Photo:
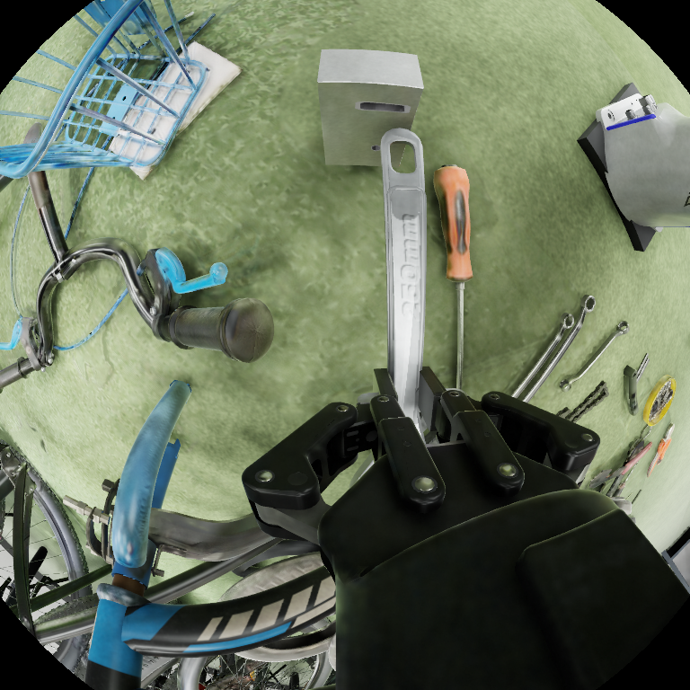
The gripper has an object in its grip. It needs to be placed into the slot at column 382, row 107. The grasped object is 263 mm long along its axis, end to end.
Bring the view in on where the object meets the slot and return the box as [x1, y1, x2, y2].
[300, 70, 480, 250]
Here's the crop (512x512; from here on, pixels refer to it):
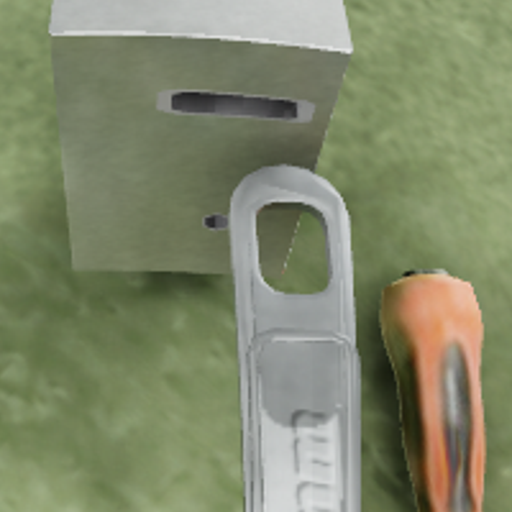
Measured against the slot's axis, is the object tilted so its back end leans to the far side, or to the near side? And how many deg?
11° to the far side
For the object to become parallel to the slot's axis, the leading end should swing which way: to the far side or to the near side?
far side
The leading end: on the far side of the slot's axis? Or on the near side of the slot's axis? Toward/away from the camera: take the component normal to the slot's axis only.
far side
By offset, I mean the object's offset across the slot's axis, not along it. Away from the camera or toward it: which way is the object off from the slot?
away
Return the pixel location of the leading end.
[284, 168]
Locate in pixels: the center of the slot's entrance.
[236, 105]
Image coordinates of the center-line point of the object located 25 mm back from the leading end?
[291, 271]
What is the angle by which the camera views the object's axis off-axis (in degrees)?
59
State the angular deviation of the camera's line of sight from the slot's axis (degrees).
44
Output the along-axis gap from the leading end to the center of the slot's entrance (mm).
7.0
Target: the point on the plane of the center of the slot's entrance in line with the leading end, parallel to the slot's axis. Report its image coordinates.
[282, 146]
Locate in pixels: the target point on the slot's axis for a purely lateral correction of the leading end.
[237, 127]
